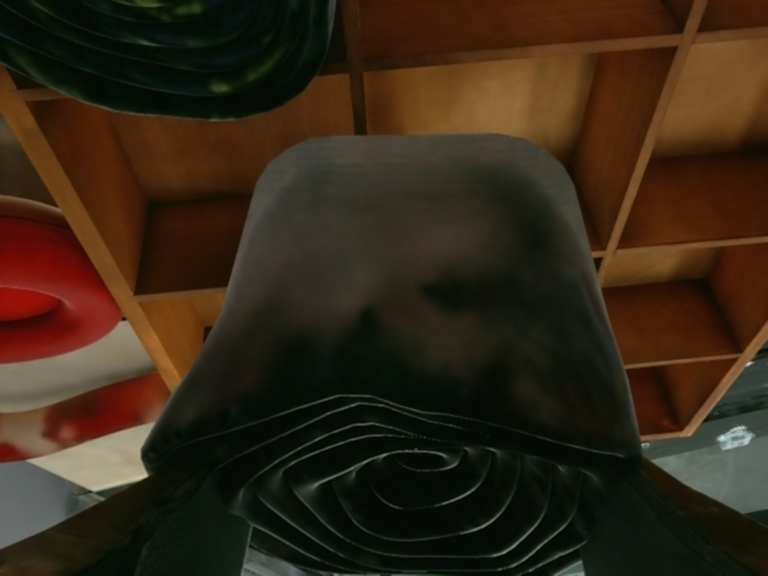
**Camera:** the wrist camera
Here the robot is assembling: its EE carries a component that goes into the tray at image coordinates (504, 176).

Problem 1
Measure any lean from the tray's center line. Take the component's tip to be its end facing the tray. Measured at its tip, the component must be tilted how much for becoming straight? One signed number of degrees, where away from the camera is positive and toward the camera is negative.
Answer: -7°
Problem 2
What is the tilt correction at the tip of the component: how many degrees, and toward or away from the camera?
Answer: 7° toward the camera
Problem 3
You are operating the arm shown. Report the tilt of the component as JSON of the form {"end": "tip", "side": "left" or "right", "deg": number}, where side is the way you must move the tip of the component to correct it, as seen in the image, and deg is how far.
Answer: {"end": "tip", "side": "left", "deg": 6}
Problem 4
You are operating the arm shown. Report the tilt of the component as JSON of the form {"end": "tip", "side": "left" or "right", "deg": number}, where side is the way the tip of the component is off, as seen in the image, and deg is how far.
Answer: {"end": "tip", "side": "right", "deg": 6}
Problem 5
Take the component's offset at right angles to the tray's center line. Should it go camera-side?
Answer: No.
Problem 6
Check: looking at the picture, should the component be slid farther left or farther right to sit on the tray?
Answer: Farther right
